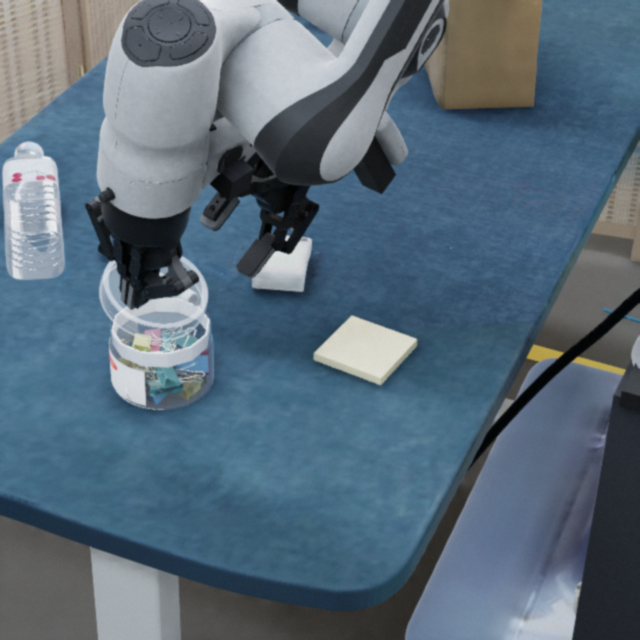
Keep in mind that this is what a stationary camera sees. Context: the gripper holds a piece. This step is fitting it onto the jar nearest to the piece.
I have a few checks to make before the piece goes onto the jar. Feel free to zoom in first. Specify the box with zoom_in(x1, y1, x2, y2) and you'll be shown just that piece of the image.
zoom_in(70, 230, 250, 410)
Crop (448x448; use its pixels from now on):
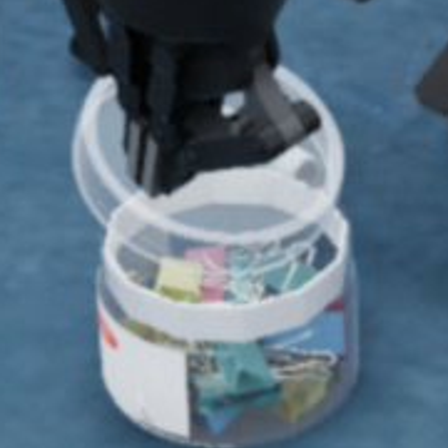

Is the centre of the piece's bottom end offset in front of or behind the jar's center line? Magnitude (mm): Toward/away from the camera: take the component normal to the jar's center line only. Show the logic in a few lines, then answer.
Lower end at (204, 171), jar at (225, 236)
Gap along the axis ≈ 23.6 mm
Pushed straight on, it lands at (206, 222)
Its miss has a component of 14.4 px away from the viewer
Scale that way ≈ 1.53 px/mm
Offset = 14.4 / 1.53 = 9.4 mm
Final answer: behind, 9.4 mm

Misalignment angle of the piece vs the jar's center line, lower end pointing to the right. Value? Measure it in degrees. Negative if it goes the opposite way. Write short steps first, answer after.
Lower end at (204, 171)
10 mm back along its center line: (209, 155)
If it were straight, that would be at (203, 150)
The difference has a component of 6.2 px to the right
At about 2.66 px/mm, that's 6.2 / 2.66 = 2.3 mm
Its rear end leans asin(2.3 / 10) = 13° that way, so its lower end points to the left
Final answer: -13

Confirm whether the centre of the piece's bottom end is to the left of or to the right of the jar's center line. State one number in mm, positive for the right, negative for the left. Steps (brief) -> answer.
Lower end at (204, 171), jar at (225, 236)
Gap along the axis ≈ 23.6 mm
Pushed straight on, it lands at (206, 222)
Its miss has a component of 18.4 px to the left
Scale that way ≈ 2.63 px/mm
Offset = 18.4 / 2.63 = 7.0 mm
Final answer: -7.0

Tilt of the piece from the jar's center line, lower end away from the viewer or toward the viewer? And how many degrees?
away, 15 deg

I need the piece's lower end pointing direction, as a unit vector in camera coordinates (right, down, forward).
[-0.28, 0.62, 0.73]
